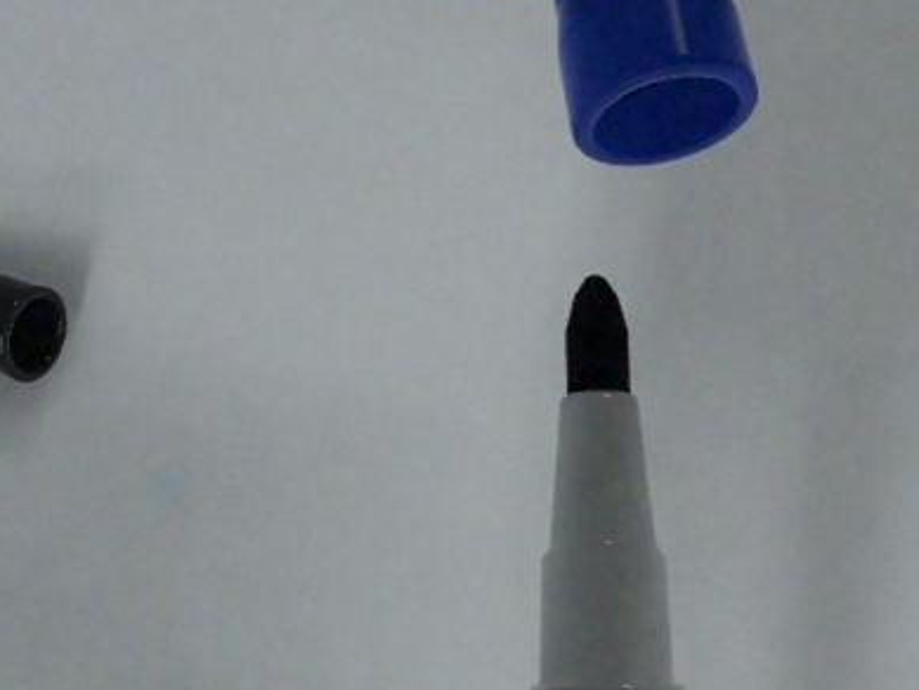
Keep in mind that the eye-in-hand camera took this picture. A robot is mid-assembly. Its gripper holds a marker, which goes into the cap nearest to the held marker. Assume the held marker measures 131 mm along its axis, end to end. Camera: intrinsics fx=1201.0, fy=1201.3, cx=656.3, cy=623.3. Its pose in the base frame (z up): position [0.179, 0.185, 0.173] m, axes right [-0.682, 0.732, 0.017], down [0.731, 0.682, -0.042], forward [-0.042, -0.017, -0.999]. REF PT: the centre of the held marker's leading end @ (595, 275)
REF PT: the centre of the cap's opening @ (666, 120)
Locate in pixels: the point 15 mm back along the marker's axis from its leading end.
(601, 487)

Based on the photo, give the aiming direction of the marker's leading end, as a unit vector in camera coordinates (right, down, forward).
[-0.03, -1.00, -0.04]

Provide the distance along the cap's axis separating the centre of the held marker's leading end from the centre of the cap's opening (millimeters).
10.4

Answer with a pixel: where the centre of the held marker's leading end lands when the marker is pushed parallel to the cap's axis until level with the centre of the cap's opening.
(564, 138)

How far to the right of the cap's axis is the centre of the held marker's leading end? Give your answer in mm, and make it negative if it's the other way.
-7.4

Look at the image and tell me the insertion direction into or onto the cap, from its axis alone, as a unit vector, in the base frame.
[-0.57, -0.82, -0.04]

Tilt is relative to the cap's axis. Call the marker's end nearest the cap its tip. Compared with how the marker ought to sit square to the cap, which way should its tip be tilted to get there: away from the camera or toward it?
Away from the camera

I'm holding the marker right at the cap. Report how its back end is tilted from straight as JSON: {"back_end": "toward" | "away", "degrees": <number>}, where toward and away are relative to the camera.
{"back_end": "away", "degrees": 6}

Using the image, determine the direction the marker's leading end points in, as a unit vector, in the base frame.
[-0.71, -0.70, 0.08]

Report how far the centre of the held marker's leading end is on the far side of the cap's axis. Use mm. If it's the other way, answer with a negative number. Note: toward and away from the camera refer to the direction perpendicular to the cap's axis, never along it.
-1.1

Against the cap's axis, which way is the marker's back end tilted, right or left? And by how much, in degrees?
11° left

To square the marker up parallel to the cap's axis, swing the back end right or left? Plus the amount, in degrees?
11° right
